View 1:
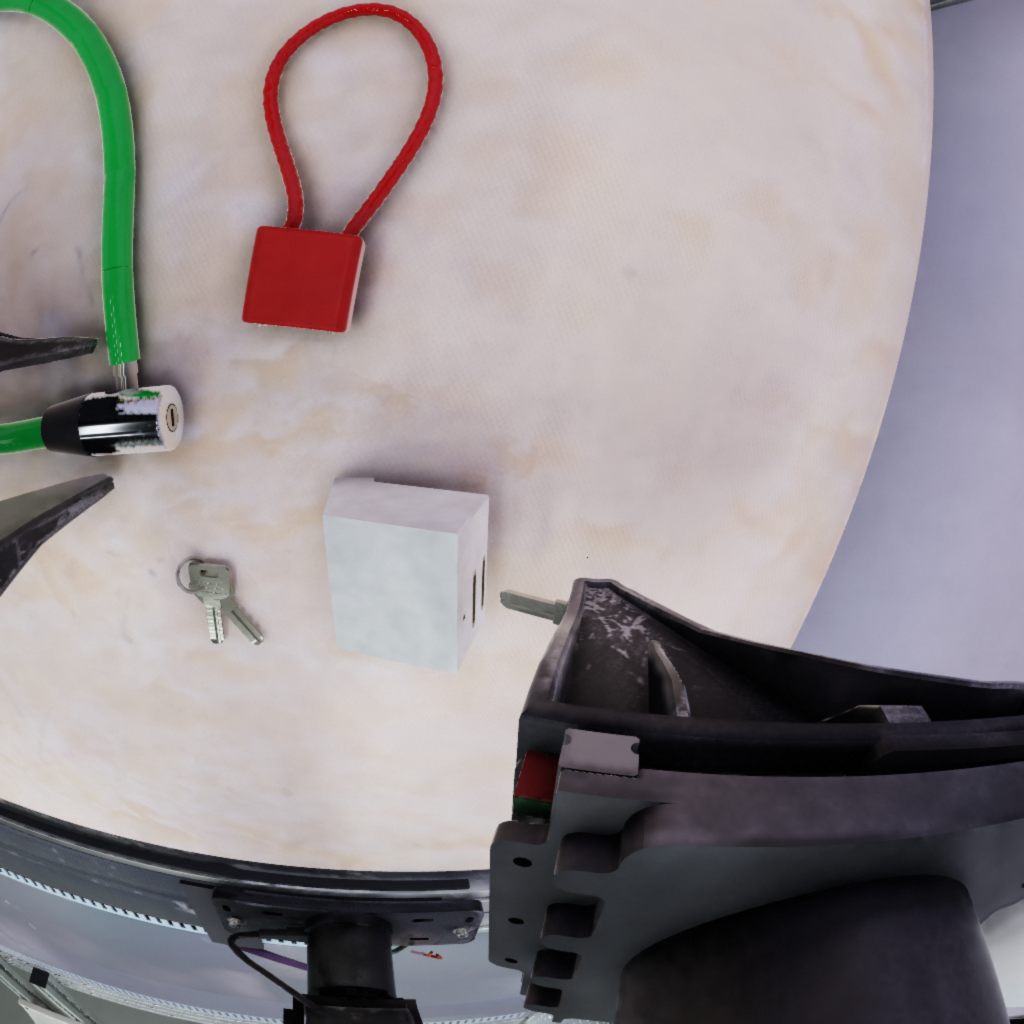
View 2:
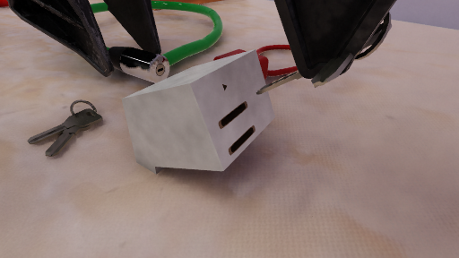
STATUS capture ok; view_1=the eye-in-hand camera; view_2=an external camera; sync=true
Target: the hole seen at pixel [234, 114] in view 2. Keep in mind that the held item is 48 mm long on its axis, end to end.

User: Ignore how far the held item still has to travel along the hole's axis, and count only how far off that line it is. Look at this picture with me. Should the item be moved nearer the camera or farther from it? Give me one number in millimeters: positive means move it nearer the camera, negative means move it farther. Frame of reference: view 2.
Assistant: +3.8 mm
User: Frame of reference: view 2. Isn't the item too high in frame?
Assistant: Yes
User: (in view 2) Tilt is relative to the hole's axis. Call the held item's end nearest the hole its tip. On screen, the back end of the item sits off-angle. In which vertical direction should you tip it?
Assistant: Down
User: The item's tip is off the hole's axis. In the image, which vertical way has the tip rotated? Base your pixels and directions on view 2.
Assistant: Down
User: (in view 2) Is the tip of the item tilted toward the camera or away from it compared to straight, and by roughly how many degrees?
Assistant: Away from the camera, 4°
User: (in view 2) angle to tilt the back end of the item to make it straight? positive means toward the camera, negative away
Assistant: -4°
